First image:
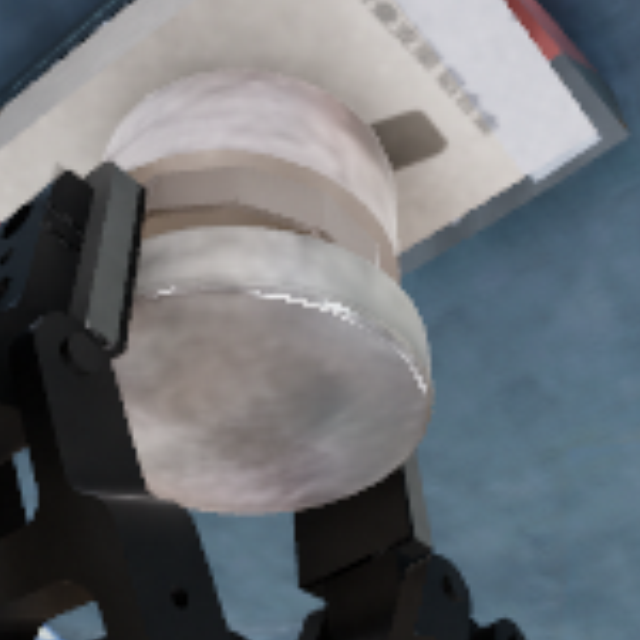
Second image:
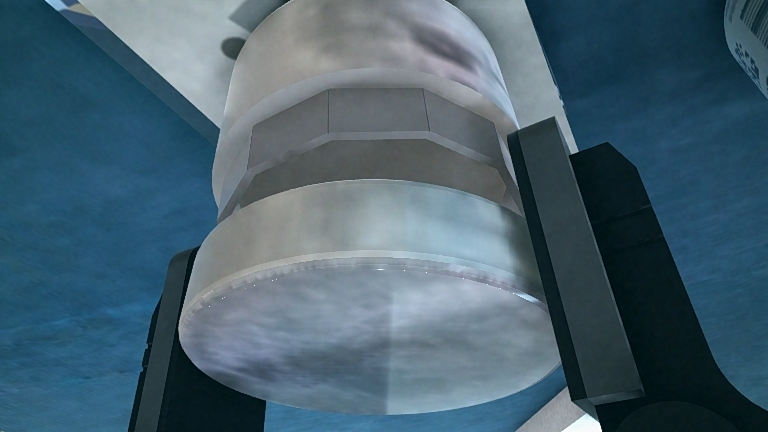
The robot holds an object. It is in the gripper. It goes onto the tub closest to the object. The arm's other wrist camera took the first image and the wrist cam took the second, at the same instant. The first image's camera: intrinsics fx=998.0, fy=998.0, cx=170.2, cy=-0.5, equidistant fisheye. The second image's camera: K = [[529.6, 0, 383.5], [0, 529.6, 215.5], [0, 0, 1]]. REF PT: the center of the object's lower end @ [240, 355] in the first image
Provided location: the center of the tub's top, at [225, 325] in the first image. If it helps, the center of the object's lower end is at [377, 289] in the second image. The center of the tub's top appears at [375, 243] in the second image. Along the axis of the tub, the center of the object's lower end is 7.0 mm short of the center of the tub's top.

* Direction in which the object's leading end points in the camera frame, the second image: [0.01, -0.81, 0.59]
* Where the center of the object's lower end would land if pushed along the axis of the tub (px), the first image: [245, 324]

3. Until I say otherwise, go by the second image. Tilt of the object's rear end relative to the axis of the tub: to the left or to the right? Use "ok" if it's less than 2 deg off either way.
Left

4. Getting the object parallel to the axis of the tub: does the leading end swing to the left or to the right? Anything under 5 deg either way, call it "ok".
ok
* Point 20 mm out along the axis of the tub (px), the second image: [382, 353]
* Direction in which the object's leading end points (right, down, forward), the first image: [0.11, -0.50, 0.86]

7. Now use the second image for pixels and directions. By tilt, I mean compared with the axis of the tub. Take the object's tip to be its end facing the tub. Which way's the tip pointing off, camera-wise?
Toward the camera.
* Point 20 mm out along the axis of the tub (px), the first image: [208, 419]

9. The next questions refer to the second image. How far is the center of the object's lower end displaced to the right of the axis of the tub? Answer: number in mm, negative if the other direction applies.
-0.1

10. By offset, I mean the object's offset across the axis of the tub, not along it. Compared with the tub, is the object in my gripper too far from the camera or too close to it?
It's too far from the camera.

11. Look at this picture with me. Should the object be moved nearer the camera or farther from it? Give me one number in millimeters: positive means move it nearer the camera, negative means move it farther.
+3.2 mm
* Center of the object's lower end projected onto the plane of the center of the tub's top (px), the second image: [375, 254]

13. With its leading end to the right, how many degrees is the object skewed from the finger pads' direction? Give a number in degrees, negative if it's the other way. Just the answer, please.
0.0
